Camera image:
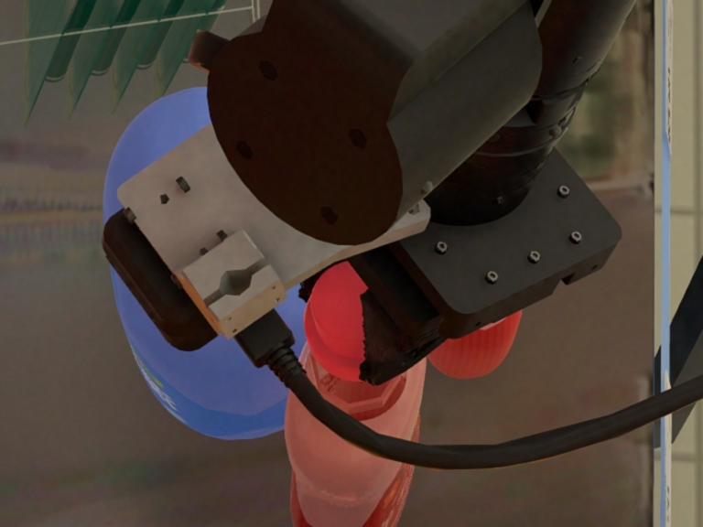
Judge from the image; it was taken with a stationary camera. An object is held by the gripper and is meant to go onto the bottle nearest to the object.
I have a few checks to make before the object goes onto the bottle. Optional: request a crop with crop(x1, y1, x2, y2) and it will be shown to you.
crop(270, 220, 530, 480)
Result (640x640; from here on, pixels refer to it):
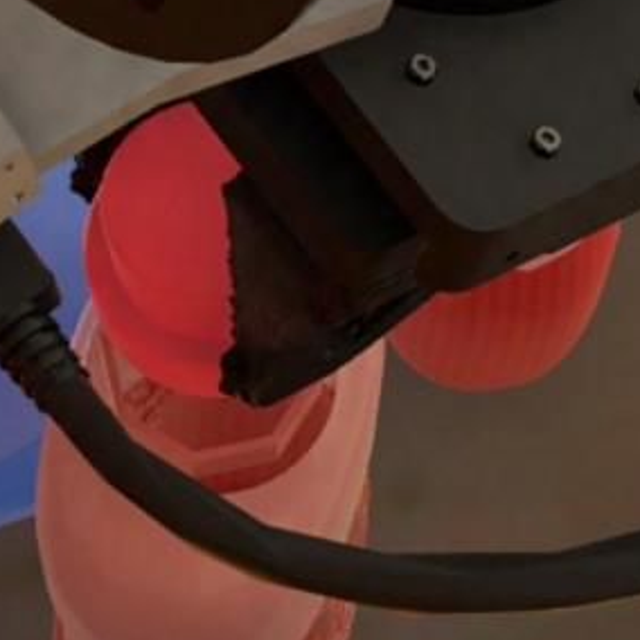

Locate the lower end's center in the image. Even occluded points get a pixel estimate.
(224, 269)

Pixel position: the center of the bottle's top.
(211, 355)

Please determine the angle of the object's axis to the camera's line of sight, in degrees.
21

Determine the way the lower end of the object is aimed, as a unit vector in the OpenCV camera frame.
[0.09, 0.38, 0.92]

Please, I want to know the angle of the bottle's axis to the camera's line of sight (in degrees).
17

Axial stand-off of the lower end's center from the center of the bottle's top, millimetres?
12.3 mm

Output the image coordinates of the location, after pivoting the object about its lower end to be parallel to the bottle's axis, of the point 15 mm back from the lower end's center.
(224, 234)

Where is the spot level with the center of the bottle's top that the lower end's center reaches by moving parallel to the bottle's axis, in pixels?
(224, 297)

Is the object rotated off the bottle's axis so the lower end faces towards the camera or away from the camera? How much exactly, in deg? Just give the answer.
2° towards

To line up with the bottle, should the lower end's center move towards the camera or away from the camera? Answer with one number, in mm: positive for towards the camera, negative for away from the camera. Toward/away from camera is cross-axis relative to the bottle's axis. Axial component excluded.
8.3

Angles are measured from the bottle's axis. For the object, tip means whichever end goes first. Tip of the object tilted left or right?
Right

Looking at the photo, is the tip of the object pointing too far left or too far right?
It's pointing too far right.

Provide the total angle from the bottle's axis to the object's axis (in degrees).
6
